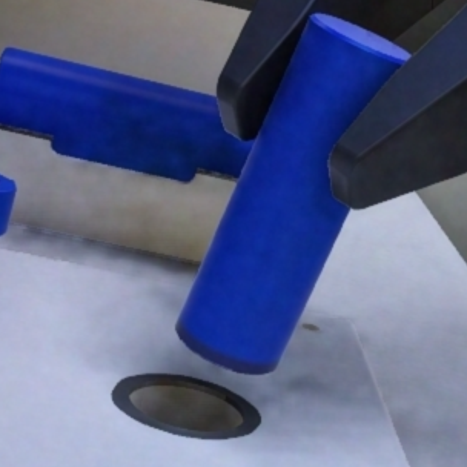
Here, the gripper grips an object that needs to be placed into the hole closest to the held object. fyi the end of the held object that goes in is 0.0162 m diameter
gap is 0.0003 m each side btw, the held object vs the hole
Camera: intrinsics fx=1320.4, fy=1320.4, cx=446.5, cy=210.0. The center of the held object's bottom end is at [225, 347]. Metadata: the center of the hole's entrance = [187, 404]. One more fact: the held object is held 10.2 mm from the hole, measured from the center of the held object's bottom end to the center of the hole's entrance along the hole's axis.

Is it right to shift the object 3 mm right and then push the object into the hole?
No. That move goes the wrong way. Tilt the object's rear end 9.1° left and 2.3° away from the camera, pivoting on its lower end. Shift the object 3 mm left. Then slide it straight in.
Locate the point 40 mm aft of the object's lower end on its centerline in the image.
[336, 101]
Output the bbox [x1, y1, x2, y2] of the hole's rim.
[129, 380, 243, 431]
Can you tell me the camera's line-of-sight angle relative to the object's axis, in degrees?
67.8°
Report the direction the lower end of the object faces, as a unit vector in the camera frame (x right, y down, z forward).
[-0.42, 0.88, 0.22]
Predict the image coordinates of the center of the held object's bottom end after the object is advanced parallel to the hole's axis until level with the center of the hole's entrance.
[209, 410]
